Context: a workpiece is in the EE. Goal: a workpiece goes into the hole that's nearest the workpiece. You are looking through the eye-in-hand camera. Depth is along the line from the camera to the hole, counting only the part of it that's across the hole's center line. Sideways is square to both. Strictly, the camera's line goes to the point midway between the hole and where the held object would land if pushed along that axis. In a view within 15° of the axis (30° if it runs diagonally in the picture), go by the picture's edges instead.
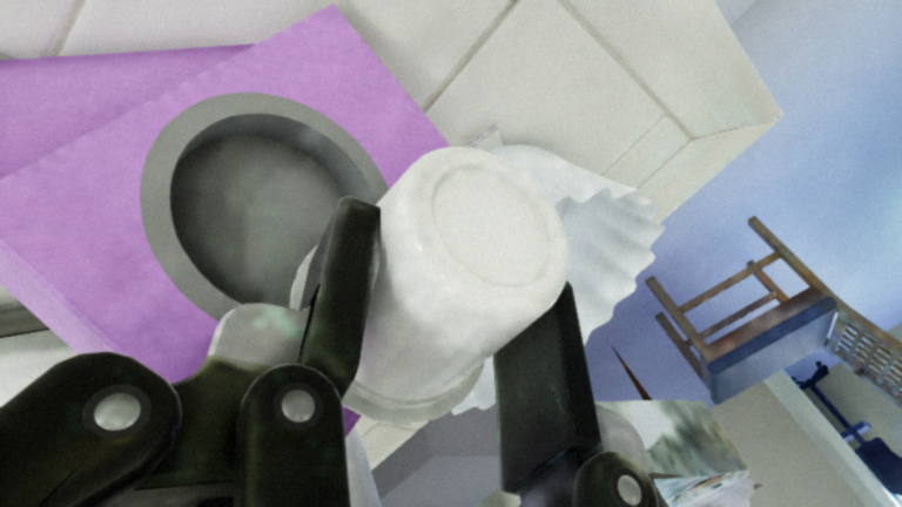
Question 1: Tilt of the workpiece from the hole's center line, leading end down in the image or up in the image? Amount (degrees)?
11° down
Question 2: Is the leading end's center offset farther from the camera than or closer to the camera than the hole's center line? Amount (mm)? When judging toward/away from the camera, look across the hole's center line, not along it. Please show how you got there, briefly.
Leading end at (394, 318), hole at (286, 210)
Gap along the axis ≈ 5.8 mm
Pushed straight in, it lands at (381, 324)
Its miss has a component of 15.6 px farther from the camera
Scale that way ≈ 3.63 px/mm
Offset = 15.6 / 3.63 = 4.3 mm
Final answer: 4.3 mm farther
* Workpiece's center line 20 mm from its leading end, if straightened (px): (444, 296)
